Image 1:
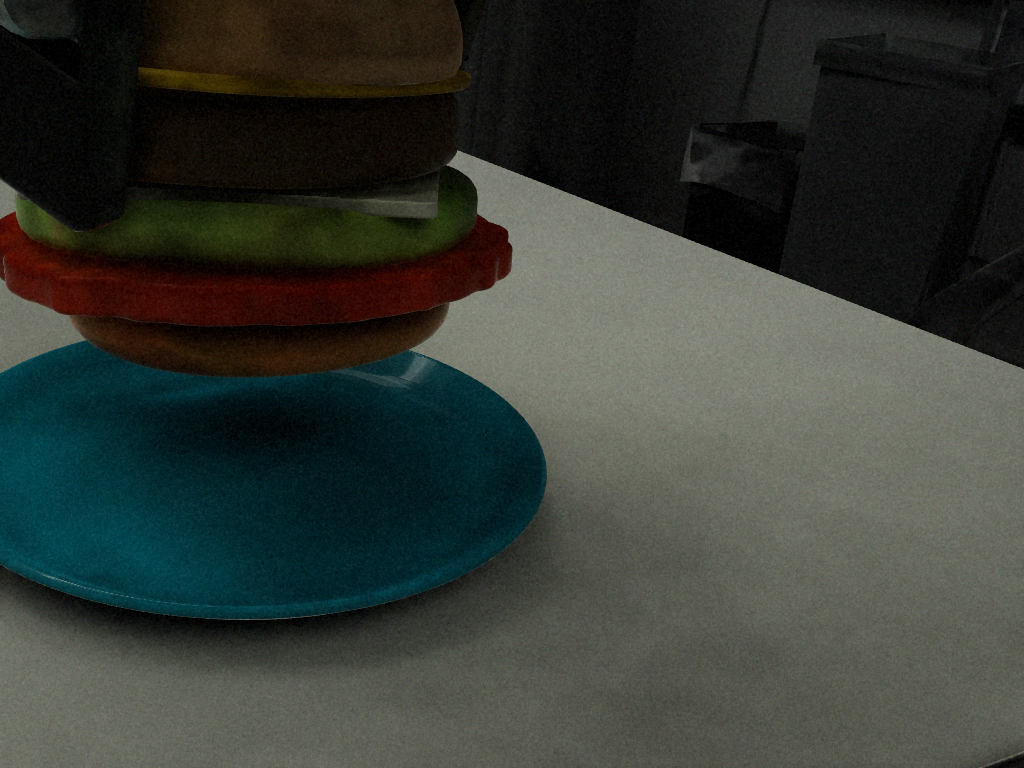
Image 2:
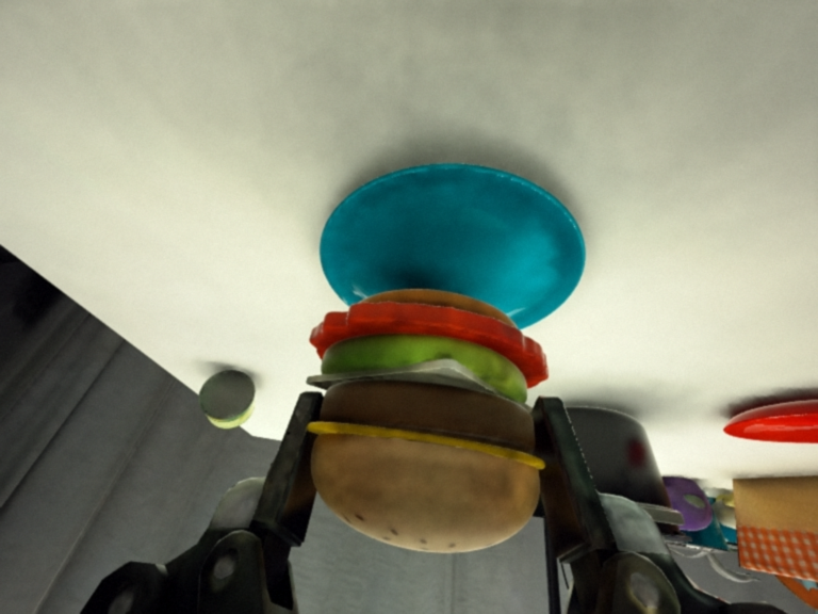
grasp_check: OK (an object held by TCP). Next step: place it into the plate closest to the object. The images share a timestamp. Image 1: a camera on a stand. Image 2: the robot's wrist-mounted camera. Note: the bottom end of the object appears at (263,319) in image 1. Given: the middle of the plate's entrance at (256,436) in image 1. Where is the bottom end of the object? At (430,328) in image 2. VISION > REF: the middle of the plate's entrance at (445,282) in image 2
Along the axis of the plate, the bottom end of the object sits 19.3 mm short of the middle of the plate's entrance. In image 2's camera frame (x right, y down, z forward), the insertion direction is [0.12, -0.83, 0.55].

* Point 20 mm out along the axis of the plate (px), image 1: (262,329)
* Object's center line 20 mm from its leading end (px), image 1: (260,203)
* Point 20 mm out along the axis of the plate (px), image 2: (442,325)
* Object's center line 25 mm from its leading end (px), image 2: (423,394)
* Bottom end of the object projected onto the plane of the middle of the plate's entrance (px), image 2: (433,288)
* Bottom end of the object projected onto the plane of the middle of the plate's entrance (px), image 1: (258,420)
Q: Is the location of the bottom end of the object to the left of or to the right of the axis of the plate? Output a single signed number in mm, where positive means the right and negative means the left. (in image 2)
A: -4.6
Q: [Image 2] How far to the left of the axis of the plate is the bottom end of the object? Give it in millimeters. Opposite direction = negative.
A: 4.6
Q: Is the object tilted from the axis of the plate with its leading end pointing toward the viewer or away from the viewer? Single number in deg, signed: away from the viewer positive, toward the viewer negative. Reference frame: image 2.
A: -6
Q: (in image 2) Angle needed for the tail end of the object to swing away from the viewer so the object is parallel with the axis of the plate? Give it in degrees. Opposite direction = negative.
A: -6
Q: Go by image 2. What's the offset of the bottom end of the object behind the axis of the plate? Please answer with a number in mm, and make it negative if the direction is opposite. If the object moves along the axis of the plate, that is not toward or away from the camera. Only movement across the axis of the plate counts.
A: 4.2
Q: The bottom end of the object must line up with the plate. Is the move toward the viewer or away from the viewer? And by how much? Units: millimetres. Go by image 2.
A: 4.2 mm toward
